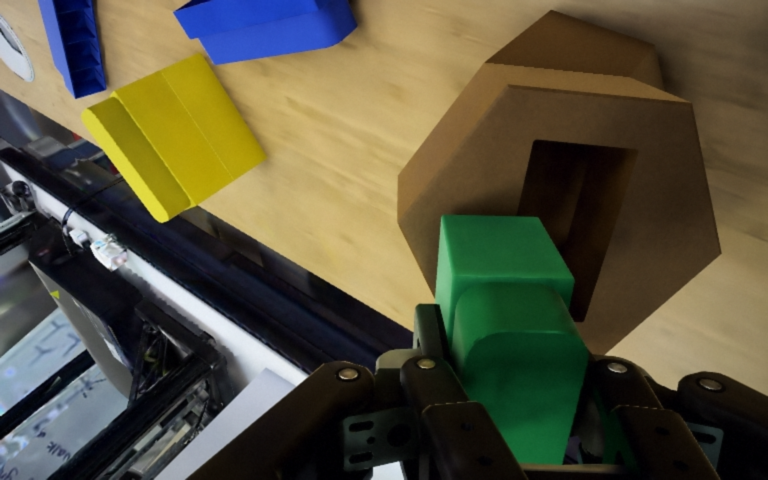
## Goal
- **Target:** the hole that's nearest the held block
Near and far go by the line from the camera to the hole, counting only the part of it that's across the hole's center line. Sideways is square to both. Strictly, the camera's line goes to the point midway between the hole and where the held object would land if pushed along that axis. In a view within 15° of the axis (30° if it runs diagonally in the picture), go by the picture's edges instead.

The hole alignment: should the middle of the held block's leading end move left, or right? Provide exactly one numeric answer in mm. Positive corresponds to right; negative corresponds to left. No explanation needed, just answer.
32.1
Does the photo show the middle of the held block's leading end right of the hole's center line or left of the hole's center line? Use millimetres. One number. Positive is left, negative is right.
32.1
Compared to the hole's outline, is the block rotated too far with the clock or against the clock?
against
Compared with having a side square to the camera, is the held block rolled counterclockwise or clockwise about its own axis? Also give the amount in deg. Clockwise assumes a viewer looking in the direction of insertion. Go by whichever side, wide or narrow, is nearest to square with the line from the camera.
17.8° clockwise
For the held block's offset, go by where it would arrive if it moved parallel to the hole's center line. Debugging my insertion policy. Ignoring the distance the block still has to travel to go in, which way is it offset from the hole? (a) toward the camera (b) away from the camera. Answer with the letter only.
b
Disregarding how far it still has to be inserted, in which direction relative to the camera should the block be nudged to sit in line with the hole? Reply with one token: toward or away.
toward
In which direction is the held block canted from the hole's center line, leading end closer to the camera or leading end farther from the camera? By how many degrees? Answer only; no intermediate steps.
0.7° closer
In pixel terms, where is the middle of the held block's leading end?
(480, 298)
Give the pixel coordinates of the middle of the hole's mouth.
(560, 238)
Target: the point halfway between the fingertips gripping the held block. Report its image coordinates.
(486, 335)
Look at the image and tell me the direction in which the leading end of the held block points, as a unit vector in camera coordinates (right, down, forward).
[0.02, -0.45, 0.89]
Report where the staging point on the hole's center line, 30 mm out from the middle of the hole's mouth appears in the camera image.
(590, 286)
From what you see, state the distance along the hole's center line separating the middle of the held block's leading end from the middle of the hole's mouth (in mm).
2.8
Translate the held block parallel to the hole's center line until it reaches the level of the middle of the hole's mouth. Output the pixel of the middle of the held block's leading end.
(479, 294)
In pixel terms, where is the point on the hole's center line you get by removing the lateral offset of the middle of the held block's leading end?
(563, 242)
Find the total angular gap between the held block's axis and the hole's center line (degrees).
0.7
